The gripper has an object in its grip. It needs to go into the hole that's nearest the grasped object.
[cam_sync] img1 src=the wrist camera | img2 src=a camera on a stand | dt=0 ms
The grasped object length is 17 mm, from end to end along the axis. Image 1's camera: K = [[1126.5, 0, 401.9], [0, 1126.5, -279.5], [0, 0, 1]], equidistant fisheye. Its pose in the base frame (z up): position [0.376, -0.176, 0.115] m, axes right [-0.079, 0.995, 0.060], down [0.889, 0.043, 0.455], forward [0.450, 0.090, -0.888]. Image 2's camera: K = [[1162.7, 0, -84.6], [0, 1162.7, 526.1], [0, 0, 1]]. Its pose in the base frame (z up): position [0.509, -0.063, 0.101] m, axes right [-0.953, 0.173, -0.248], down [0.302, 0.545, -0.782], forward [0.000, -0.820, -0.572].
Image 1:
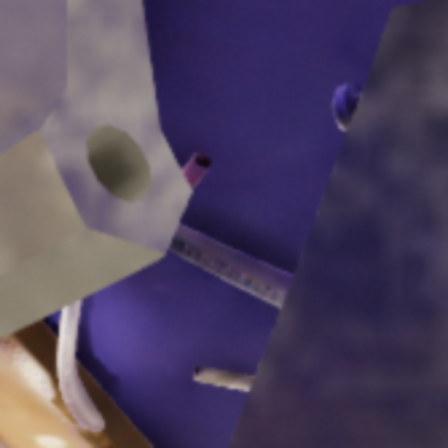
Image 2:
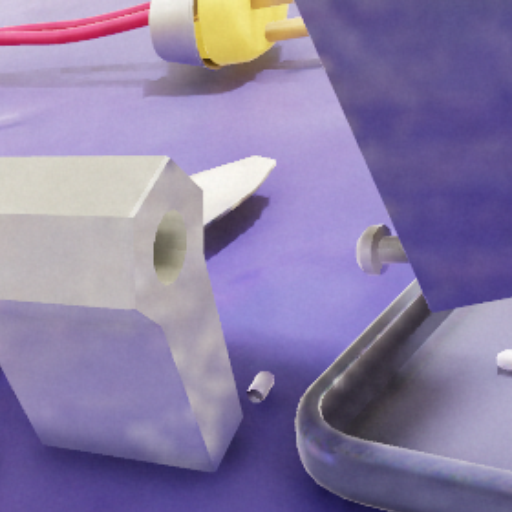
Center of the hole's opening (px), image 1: [119, 163]
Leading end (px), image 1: [342, 113]
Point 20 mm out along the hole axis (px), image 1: [255, 79]
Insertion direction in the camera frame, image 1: [-0.77, 0.59, 0.25]
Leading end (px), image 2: [364, 250]
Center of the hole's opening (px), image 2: [170, 247]
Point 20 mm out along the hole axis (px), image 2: [331, 254]
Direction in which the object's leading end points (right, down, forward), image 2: [-0.68, -0.16, 0.72]
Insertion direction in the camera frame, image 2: [-0.79, -0.18, 0.59]
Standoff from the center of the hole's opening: 26 mm
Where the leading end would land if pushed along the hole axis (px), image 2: [143, 241]
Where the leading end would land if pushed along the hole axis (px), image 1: [158, 219]

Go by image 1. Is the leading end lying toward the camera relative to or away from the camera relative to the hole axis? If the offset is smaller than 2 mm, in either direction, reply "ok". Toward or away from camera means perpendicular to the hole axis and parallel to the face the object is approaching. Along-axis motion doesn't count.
ok

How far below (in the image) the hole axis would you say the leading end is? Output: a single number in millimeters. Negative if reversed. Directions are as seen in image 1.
7

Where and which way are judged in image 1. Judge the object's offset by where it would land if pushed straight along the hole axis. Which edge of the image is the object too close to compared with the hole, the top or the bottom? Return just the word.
bottom

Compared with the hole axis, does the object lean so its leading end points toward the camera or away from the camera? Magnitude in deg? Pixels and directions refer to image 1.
1 degree away

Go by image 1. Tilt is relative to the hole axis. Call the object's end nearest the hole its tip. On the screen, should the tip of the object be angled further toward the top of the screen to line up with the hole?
No

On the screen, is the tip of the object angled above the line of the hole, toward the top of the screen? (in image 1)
Yes
